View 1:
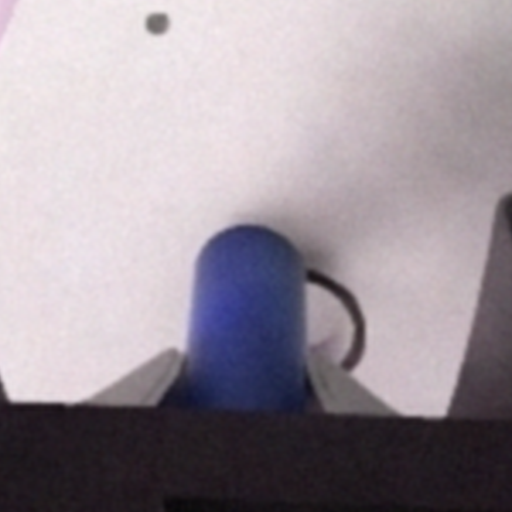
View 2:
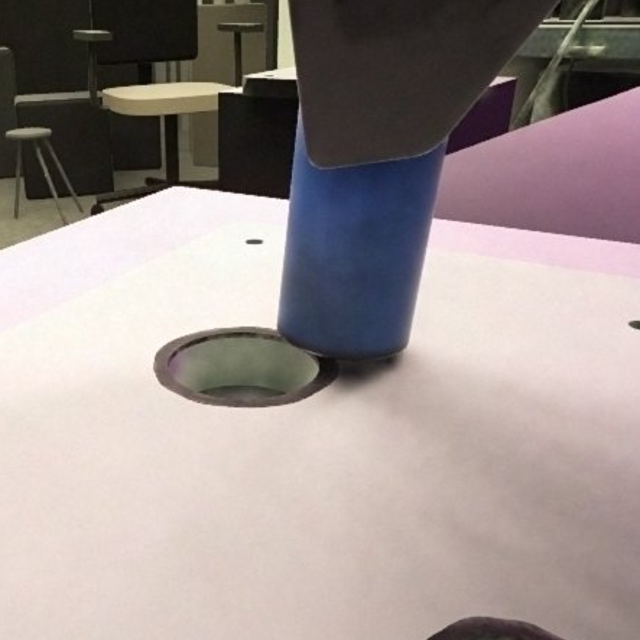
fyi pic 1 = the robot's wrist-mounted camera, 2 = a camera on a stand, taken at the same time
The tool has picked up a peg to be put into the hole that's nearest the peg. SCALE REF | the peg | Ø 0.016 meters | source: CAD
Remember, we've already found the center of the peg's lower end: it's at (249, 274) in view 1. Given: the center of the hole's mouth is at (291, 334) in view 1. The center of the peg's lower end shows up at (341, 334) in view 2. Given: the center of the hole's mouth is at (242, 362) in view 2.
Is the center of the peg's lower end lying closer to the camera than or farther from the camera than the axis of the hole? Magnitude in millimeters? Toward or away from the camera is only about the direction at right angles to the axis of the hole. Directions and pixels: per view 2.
Farther, 5.5 mm

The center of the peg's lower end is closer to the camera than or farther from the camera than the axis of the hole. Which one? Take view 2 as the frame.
Farther

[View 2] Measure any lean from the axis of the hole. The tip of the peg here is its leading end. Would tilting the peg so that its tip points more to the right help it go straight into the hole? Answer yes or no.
yes

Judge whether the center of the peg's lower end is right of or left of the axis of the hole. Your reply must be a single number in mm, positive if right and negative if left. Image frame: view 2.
11.7

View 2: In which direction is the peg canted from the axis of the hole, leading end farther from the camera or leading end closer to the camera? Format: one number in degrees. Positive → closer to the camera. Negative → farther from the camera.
0.9
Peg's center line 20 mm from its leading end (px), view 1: (245, 371)
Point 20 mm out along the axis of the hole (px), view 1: (296, 444)
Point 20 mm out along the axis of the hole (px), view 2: (244, 197)
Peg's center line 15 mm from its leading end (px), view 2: (359, 214)
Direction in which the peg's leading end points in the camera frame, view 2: [-0.03, 0.89, 0.45]
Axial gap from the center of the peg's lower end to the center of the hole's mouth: 1.7 mm
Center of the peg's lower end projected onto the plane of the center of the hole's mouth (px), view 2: (340, 347)
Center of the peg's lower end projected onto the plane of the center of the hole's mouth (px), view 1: (249, 266)
